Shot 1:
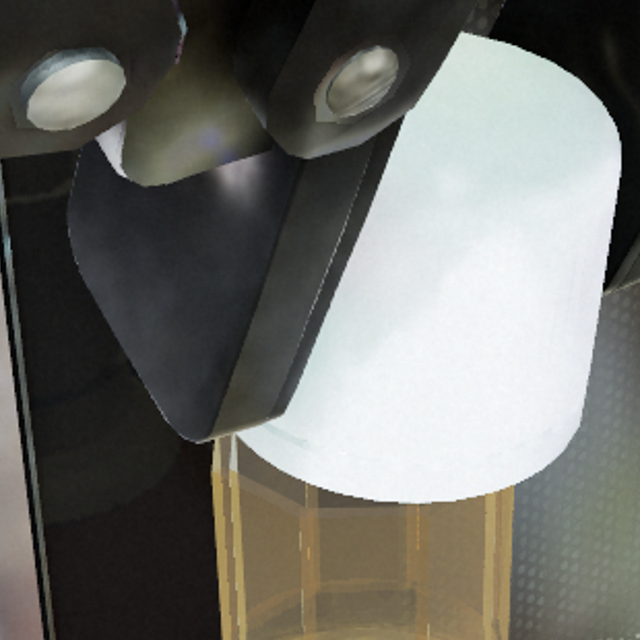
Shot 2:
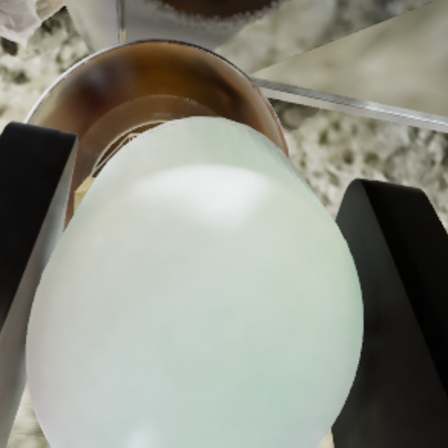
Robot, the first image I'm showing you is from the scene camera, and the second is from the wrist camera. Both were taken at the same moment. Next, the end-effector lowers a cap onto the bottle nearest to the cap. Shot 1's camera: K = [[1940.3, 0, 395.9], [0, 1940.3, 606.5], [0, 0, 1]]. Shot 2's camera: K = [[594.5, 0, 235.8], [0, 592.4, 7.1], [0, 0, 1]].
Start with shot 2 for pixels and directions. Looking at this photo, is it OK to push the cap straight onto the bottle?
No. Tilt the cap's rear end 2.3 degrees right and 7.5 degrees toward the top of the picture, pivoting on its leading end. Move the cap 3.5 mm left and 0.9 mm toward the top of the picture. Then push it straight on.
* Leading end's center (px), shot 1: (399, 385)
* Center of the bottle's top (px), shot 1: (361, 438)
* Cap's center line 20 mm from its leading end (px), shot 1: (416, 163)
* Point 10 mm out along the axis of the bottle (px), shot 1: (360, 327)
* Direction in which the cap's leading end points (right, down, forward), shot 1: [-0.06, 0.75, 0.66]
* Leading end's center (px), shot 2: (195, 237)
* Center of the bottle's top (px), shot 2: (166, 226)
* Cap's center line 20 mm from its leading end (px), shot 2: (208, 305)
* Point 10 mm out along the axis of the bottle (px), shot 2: (171, 240)
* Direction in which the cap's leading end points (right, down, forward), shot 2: [-0.13, 0.06, 0.99]
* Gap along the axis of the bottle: 3.9 mm
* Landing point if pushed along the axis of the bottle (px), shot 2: (192, 232)
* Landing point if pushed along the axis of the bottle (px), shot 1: (399, 427)
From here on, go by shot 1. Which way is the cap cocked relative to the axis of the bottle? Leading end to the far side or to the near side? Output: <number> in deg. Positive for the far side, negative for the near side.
7.0
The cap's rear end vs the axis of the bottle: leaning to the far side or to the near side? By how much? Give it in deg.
Near side, 7.0 degrees
